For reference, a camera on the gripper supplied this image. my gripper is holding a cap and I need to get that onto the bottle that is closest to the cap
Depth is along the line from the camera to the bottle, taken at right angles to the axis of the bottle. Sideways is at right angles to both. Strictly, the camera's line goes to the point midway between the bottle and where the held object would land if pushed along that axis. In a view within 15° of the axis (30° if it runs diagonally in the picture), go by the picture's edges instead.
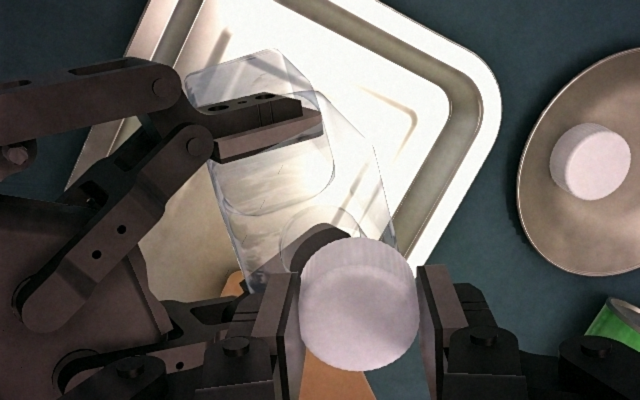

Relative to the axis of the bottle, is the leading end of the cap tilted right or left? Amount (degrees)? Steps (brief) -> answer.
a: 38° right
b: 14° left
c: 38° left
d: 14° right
Leading end at (357, 288)
10 mm back along its center line: (357, 309)
If it were straight, that would be at (368, 309)
The difference has a component of 10.1 px left
At about 4.18 px/mm, that's 10.1 / 4.18 = 2.4 mm
Its back end leans asin(2.4 / 10) = 14° that way, so its leading end points right
Answer: d
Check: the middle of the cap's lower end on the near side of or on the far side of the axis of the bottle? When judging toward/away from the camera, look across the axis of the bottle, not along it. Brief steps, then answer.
Leading end at (357, 288), bottle at (319, 243)
Gap along the axis ≈ 27.0 mm
Pushed straight on, it lands at (330, 242)
Its miss has a component of 4.8 px to the far side
Scale that way ≈ 3.06 px/mm
Offset = 4.8 / 3.06 = 1.6 mm
Answer: Far side
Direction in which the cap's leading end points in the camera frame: [0.04, -0.39, 0.92]
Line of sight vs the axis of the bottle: 29°
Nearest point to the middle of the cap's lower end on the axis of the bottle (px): (345, 289)
